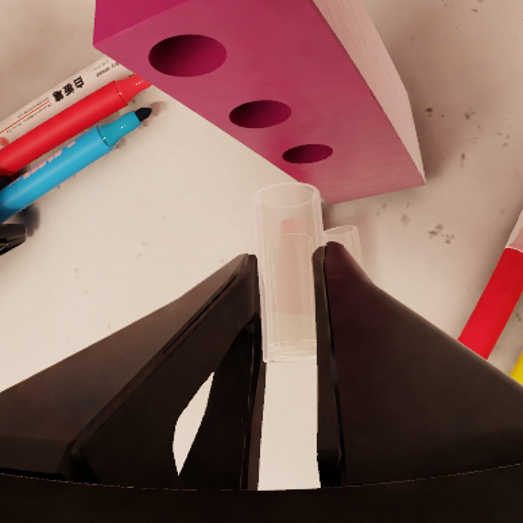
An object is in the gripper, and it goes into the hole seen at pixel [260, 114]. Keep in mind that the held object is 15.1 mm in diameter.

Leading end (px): (286, 195)
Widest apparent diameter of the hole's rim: 63 px
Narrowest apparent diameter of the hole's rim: 27 px
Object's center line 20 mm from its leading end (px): (292, 282)
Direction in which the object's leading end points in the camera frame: [-0.04, -0.94, 0.34]
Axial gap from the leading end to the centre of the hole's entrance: 26.3 mm
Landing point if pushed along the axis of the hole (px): (274, 92)

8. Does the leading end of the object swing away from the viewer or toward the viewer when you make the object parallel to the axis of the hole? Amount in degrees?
5° toward

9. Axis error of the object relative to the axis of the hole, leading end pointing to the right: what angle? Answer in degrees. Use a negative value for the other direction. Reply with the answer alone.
+1

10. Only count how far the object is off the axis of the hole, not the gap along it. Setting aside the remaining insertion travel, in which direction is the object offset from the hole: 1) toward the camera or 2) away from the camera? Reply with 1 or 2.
1

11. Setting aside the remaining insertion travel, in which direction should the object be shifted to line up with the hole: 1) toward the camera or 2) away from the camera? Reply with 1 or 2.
2
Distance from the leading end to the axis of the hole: 12.2 mm
